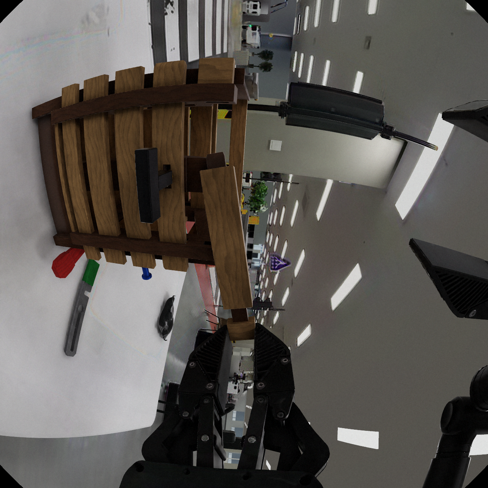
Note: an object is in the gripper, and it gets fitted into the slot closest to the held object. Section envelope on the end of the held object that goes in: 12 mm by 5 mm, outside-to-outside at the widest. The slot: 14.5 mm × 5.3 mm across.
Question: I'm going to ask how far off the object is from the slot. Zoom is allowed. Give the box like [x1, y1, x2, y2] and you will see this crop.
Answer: [140, 60, 310, 230]
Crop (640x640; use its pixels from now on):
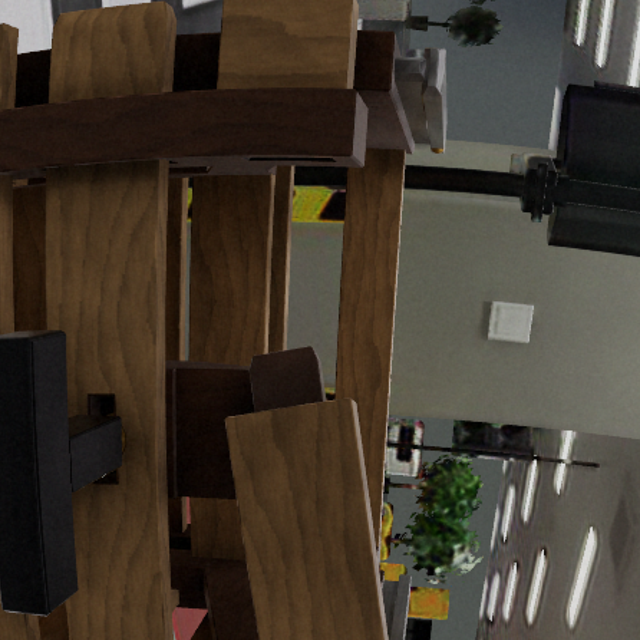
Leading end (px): (283, 351)
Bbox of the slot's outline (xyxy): [243, 157, 332, 161]
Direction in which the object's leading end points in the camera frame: [-0.13, -0.95, -0.27]
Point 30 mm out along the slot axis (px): (281, 323)
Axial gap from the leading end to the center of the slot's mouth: 34.5 mm
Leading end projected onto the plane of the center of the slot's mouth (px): (292, 156)
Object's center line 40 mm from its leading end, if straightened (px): (278, 563)
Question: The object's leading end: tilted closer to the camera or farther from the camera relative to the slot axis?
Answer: Farther
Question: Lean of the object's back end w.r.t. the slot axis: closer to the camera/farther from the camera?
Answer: Closer
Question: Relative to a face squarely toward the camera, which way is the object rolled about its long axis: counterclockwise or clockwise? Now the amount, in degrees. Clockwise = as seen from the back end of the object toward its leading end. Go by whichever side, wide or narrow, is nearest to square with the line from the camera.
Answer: Counterclockwise, 9°
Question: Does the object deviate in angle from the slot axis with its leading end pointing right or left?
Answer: Left
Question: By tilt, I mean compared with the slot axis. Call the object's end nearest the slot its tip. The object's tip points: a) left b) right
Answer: a
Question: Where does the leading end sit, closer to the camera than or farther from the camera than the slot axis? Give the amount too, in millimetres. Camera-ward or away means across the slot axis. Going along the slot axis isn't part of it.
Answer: Can't tell exactly from this view: probably between 12.0 mm closer and 1.0 mm closer. I'd look again from closer, or from another side.
